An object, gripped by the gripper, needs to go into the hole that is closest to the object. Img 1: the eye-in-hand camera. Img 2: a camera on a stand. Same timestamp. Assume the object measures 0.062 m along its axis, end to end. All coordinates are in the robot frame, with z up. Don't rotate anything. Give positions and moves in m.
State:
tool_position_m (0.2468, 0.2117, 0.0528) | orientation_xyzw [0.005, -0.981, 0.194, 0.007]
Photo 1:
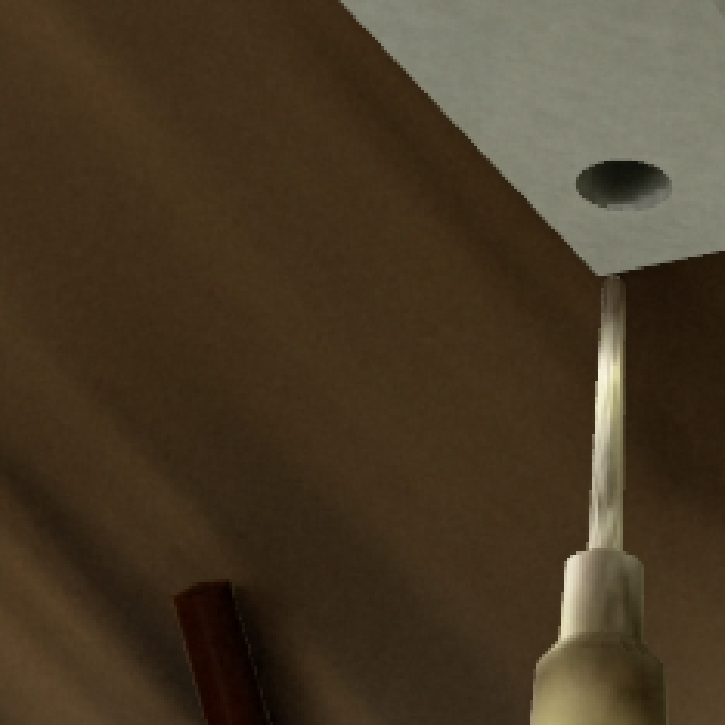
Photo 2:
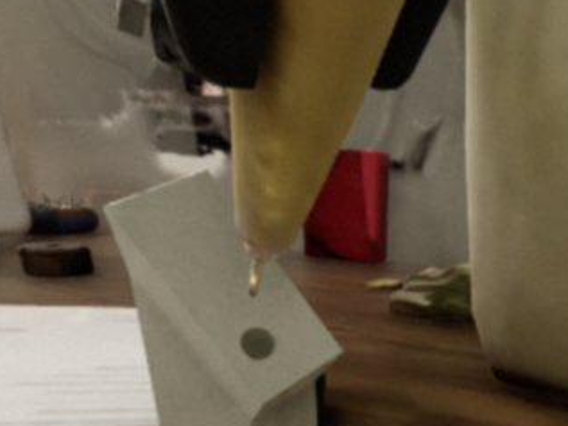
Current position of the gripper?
(0.2468, 0.2117, 0.0528)

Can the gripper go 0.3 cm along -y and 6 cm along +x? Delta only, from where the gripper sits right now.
(0.0600, -0.0030, 0.0000)
